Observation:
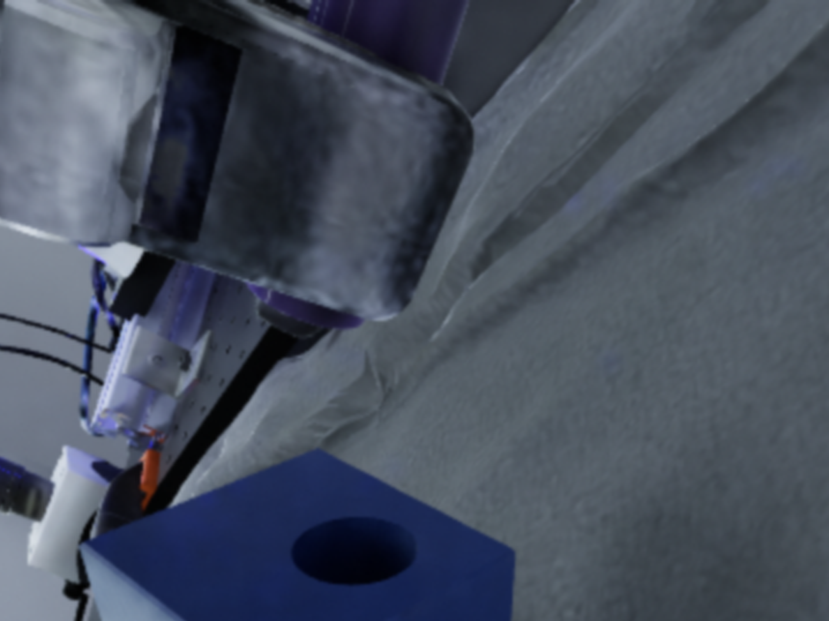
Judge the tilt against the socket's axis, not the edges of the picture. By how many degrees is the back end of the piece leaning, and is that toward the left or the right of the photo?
21°, toward the right.
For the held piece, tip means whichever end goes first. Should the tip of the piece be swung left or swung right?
It should be swung right.
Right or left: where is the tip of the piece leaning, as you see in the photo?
left
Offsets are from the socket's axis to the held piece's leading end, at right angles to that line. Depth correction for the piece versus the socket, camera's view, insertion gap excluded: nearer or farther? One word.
nearer
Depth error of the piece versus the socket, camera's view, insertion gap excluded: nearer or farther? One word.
farther
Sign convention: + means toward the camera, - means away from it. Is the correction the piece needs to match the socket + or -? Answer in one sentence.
The correction is +.
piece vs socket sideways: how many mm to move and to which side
3.6 mm, right
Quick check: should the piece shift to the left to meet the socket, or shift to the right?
It should shift to the right.
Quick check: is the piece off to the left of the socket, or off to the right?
It's off to the left.
